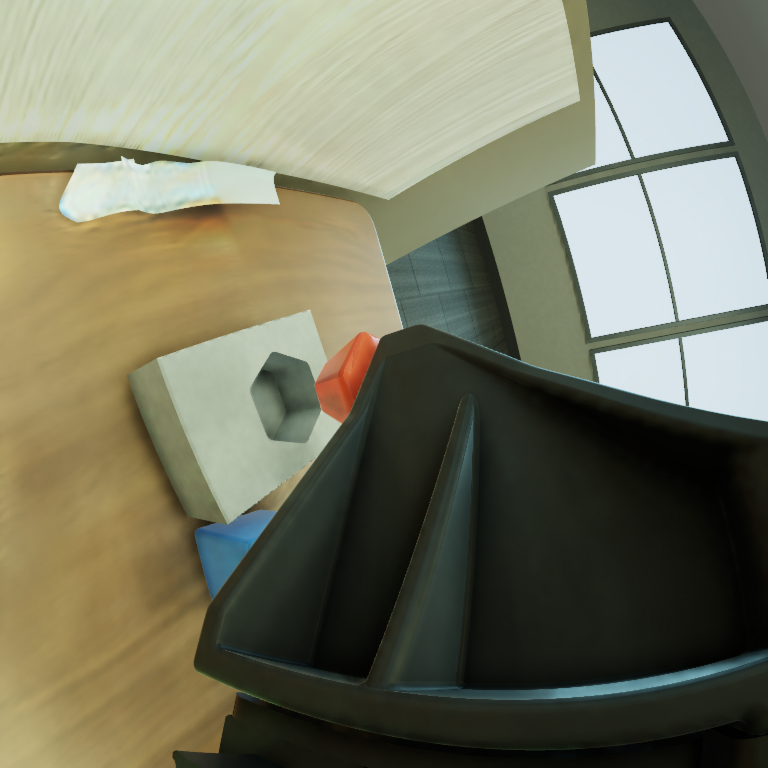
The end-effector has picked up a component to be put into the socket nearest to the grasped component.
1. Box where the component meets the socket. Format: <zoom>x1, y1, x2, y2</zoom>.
<zoom>190, 280, 410, 500</zoom>
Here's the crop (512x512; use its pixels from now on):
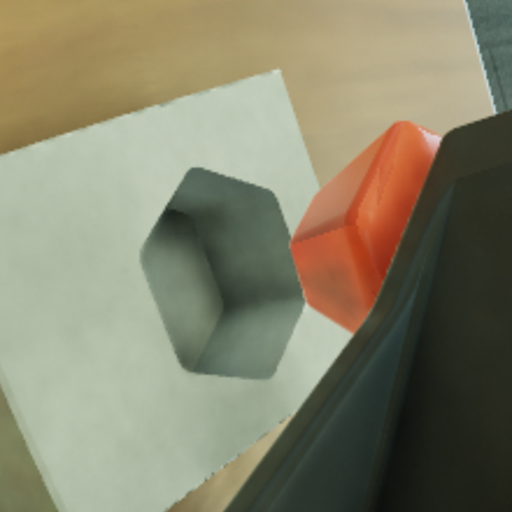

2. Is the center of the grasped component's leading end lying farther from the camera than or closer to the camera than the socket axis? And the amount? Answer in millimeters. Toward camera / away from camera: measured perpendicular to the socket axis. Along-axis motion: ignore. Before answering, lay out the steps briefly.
Leading end at [330, 255], socket at [231, 275]
Gap along the axis ≈ 20.5 mm
Pushed straight in, it lands at [218, 277]
Its miss has a component of 13.2 px closer to the camera
Scale that way ≈ 5.32 px/mm
Offset = 13.2 / 5.32 = 2.5 mm
Answer: Closer, 2.5 mm

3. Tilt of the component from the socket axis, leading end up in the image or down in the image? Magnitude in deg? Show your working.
Leading end at [330, 255]
10 mm back along its center line: [397, 249]
If it were straight, that would be at [396, 242]
The difference has a component of 7.7 px down in the image
At about 8.76 px/mm, that's 7.7 / 8.76 = 0.9 mm
Its rear end leans asin(0.9 / 10) = 5° that way, so its leading end points up in the image
Answer: Up, 5 deg
